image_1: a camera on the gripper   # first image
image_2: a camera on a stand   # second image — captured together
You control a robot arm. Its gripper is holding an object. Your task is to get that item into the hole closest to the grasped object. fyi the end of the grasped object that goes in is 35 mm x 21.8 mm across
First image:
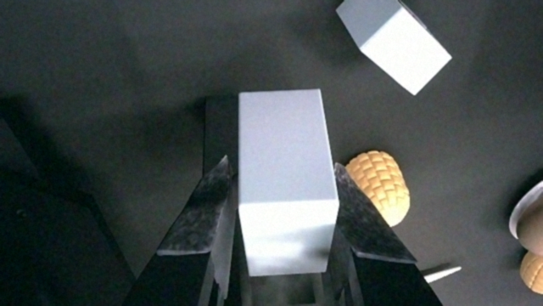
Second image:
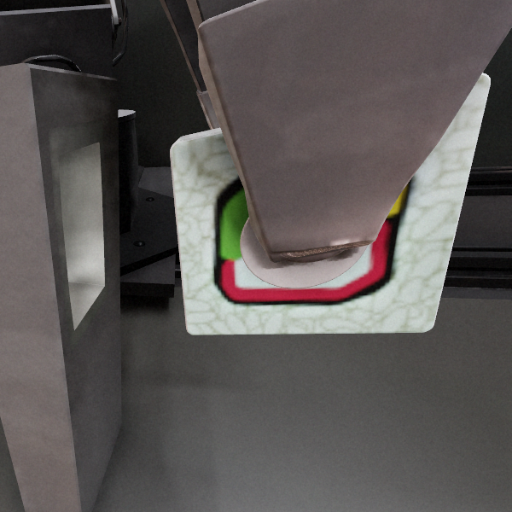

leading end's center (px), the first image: [283, 219]
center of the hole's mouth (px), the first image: [282, 253]
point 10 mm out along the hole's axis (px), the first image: [284, 235]
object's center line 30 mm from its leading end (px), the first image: [283, 157]
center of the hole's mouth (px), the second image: [86, 236]
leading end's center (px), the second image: [180, 233]
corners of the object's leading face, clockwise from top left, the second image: [168, 142], [175, 137], [188, 290], [186, 335]
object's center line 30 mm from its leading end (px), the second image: [368, 211]
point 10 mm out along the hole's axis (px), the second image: [131, 239]
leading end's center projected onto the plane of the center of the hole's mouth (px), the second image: [88, 228]
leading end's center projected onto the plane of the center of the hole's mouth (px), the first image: [279, 258]

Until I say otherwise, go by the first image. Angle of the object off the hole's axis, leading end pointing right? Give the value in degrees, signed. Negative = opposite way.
3

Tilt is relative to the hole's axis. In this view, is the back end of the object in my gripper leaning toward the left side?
Yes

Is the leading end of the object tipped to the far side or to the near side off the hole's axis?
far side

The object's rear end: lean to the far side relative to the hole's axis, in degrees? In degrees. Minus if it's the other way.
-10

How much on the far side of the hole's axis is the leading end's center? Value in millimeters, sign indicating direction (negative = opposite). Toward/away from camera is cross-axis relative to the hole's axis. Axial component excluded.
-1.7

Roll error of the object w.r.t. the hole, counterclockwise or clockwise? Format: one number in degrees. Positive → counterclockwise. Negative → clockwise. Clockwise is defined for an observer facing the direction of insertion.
-3

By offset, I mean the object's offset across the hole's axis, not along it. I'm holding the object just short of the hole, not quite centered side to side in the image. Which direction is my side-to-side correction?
Rightward.

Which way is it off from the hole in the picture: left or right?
Left
